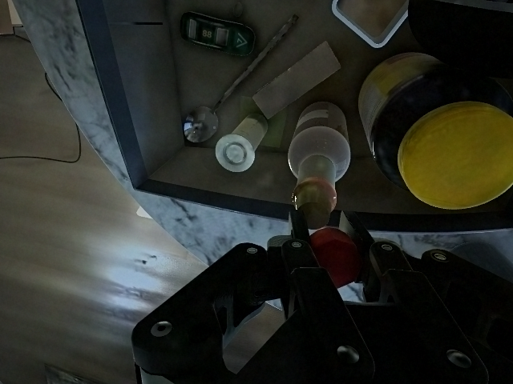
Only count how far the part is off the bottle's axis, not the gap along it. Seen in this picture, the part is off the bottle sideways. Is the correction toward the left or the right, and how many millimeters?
Toward the left, 9 mm

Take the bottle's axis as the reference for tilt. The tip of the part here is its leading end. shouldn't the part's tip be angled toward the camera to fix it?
yes

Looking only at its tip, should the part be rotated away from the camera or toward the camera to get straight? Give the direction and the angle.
Toward the camera, 15°

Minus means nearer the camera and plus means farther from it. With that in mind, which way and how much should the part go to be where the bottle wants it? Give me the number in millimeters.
-4 mm

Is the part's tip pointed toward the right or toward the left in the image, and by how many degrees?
Toward the left, 12°
